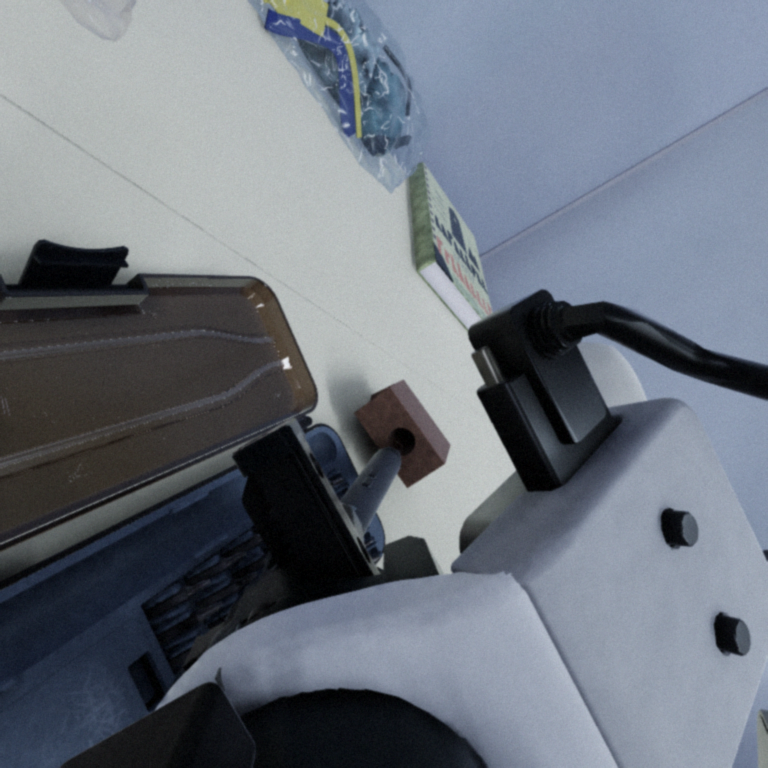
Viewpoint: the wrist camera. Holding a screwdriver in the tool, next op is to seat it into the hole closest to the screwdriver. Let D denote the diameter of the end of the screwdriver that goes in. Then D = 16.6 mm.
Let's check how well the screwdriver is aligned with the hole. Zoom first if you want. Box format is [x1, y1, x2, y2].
[340, 400, 440, 500]
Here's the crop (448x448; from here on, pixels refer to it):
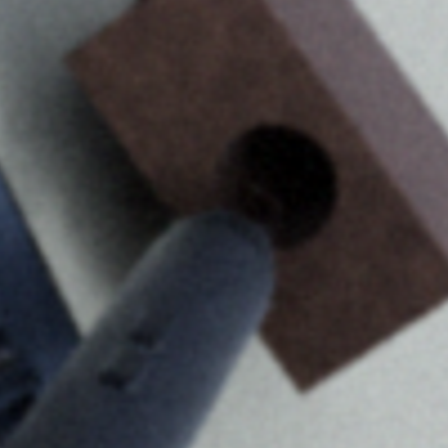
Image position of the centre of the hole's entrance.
(273, 187)
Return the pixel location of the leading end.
(250, 213)
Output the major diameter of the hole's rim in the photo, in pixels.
128
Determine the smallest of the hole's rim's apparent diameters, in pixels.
123
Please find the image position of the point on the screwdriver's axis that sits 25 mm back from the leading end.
(206, 283)
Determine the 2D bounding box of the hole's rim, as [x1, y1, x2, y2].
[211, 125, 337, 249]
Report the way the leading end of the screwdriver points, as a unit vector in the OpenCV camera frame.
[0.25, -0.21, 0.95]
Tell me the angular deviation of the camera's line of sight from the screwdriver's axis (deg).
24
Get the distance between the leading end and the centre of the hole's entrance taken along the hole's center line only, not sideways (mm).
1.9
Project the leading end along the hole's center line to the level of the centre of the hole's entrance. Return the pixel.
(252, 210)
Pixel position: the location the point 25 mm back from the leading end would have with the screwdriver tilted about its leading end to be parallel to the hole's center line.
(211, 263)
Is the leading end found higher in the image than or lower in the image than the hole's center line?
Lower
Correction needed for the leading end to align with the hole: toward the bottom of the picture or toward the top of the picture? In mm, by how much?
3.4 mm up
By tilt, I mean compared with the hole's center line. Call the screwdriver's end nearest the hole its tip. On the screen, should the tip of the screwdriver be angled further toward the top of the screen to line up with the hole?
No
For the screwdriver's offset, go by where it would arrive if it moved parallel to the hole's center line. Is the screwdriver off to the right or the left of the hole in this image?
The left
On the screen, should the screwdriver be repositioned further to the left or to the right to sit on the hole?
It should be repositioned further to the right.
